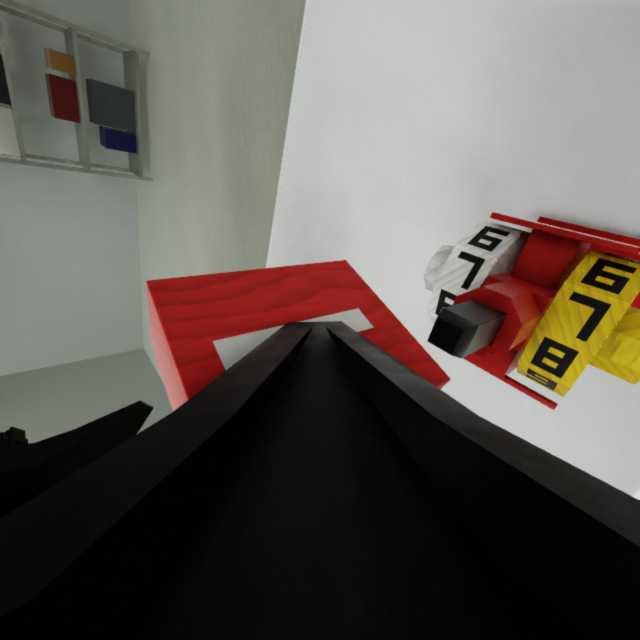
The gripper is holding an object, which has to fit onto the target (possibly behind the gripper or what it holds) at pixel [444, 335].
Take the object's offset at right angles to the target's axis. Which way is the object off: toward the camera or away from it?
Away from the camera, 4.0 mm.
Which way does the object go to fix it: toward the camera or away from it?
Toward the camera, 4.0 mm.
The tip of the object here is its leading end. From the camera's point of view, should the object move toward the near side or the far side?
Toward the near side.
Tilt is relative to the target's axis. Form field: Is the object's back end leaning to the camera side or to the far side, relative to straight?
The back end leans 7.4° to the far side.
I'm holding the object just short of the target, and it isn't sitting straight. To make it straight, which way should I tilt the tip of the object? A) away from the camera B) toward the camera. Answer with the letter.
A
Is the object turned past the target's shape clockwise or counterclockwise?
clockwise
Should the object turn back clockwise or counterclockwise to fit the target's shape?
counterclockwise
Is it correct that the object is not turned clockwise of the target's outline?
No
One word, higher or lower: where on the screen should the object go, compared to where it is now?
lower
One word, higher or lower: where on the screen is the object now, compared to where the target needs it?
higher
